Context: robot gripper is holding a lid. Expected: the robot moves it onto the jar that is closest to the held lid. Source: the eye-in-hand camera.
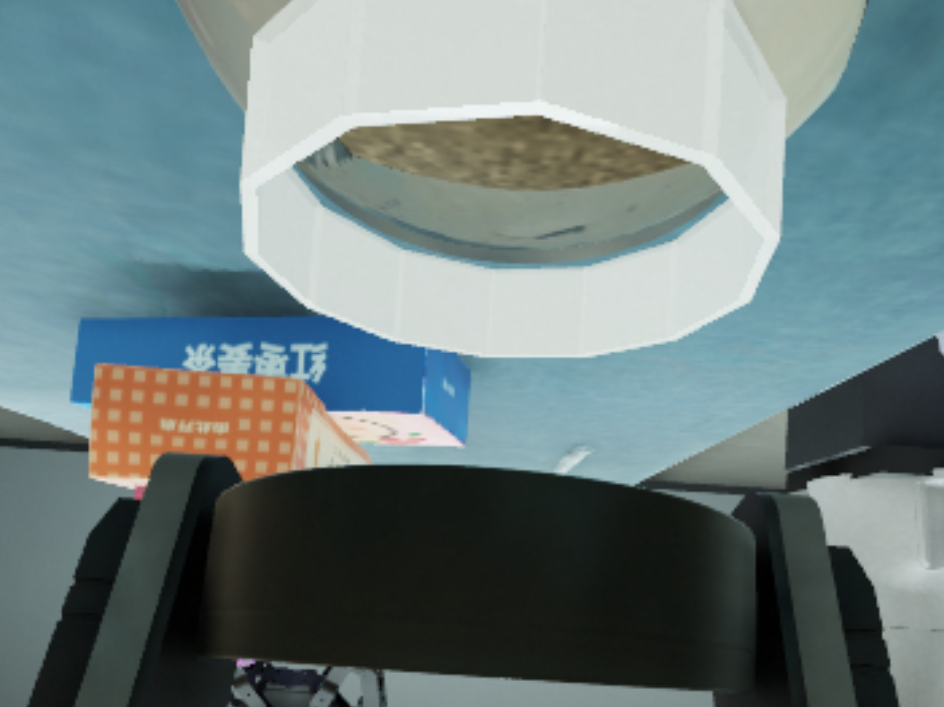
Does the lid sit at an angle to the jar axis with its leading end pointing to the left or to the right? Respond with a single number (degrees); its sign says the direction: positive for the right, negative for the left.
0
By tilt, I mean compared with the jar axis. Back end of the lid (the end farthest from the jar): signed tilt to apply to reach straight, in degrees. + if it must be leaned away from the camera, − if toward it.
8°
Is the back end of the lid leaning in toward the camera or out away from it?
toward
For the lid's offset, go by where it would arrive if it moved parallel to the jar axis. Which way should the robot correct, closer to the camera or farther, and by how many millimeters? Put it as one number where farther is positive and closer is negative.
-10.5 mm
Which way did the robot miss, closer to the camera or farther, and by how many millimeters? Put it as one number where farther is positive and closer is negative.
+10.5 mm
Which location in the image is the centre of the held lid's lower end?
[485, 540]
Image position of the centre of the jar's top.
[504, 278]
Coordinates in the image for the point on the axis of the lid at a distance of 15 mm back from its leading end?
[477, 657]
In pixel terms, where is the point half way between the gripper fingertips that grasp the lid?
[487, 513]
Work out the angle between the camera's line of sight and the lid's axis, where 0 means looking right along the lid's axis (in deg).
79°
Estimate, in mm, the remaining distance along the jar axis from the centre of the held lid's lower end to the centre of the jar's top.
29.9 mm
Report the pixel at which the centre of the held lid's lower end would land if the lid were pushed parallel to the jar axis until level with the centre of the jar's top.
[500, 313]
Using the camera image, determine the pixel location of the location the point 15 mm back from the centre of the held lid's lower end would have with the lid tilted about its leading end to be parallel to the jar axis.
[477, 656]
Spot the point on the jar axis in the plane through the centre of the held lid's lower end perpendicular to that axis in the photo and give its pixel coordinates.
[487, 536]
